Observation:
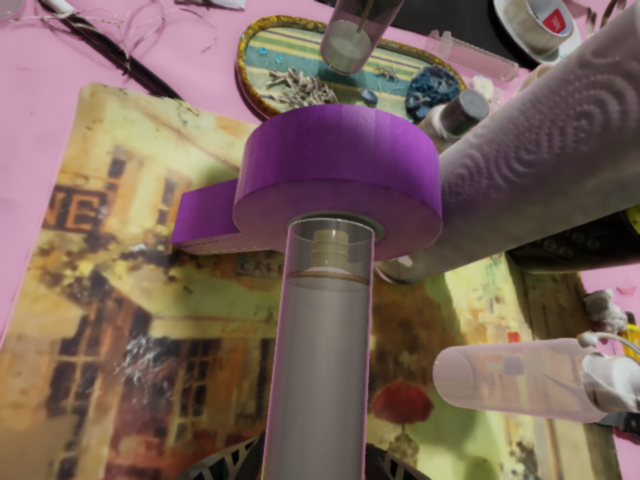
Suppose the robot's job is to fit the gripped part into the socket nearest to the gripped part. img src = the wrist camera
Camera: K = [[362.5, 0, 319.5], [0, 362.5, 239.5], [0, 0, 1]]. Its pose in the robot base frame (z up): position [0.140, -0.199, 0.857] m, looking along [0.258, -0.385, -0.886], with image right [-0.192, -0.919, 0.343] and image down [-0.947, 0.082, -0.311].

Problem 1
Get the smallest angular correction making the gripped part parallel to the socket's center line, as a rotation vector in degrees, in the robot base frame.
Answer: [1, 5, -1]
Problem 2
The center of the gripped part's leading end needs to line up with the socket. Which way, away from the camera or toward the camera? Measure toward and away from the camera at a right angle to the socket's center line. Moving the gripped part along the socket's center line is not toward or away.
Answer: away
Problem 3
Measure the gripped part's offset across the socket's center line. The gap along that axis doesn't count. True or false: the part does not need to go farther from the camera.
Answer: False
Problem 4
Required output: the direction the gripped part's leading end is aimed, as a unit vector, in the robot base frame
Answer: [0.96, -0.26, 0.08]
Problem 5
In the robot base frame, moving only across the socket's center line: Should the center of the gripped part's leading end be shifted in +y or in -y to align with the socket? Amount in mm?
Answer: -y, 4 mm
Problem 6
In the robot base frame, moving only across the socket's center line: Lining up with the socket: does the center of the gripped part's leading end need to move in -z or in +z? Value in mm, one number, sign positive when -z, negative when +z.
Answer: 4
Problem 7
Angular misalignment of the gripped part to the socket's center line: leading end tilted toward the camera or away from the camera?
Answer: toward
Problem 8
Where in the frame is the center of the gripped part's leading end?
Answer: [331, 232]
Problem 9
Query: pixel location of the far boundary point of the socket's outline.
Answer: [334, 246]
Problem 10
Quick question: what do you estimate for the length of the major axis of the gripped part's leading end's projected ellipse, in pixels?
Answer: 86 px
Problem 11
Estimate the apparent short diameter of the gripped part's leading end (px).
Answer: 25 px
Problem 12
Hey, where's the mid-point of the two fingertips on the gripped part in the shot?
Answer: [315, 439]
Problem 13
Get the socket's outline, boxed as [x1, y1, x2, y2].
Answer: [292, 213, 378, 246]
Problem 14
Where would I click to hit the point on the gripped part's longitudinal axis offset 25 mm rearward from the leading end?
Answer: [327, 283]
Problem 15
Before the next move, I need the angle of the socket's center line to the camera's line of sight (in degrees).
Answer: 67.7°
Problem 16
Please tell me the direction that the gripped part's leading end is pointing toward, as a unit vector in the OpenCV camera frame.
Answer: [0.08, -0.96, 0.27]
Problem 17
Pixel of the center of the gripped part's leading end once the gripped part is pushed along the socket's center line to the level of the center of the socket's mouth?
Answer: [331, 227]
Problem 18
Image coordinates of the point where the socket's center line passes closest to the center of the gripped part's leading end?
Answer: [334, 236]
